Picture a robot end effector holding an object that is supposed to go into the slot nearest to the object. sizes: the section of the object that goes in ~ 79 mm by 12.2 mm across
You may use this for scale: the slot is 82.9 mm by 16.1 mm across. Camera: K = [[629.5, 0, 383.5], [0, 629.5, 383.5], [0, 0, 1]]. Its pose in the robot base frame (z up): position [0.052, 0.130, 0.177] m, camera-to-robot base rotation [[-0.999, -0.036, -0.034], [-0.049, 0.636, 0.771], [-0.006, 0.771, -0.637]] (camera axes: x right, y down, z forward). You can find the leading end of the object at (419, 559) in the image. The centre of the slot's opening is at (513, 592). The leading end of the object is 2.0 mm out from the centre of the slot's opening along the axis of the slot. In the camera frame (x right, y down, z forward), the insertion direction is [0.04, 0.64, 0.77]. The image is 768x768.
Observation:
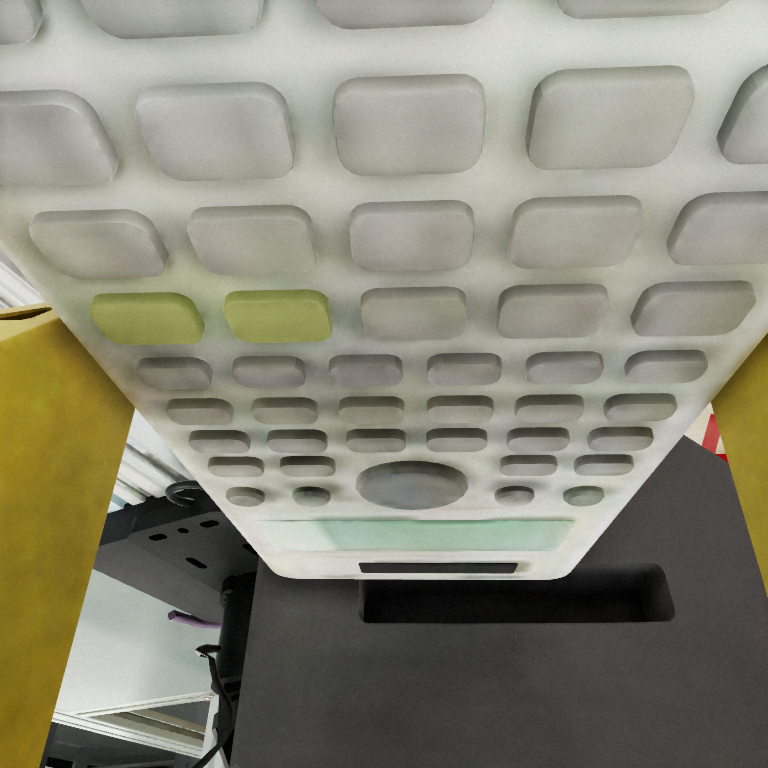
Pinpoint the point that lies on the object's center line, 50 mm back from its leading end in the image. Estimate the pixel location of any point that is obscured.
(418, 495)
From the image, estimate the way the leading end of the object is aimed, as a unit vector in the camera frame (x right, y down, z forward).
[0.05, 0.50, 0.86]
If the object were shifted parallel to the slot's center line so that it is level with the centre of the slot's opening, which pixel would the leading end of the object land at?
(419, 562)
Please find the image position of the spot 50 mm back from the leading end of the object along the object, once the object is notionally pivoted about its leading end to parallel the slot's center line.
(420, 460)
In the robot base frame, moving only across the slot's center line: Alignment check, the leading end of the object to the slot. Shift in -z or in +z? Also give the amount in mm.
+z, 8.8 mm
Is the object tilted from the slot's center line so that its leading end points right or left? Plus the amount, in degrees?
left, 1°
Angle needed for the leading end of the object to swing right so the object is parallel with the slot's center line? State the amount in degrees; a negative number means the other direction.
1
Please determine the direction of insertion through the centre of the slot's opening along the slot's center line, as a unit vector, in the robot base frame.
[-0.09, 1.00, 0.00]
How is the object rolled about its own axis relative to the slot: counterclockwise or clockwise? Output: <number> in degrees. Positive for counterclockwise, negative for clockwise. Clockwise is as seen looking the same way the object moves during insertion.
-1
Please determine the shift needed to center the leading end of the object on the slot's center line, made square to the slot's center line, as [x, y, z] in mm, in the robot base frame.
[-24.7, -2.1, 8.8]
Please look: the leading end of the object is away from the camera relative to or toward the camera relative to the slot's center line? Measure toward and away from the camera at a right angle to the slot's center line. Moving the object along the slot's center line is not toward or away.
away
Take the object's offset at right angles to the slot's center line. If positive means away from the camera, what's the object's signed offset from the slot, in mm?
+3.1 mm
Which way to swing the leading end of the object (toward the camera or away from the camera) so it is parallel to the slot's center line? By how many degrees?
toward, 9°
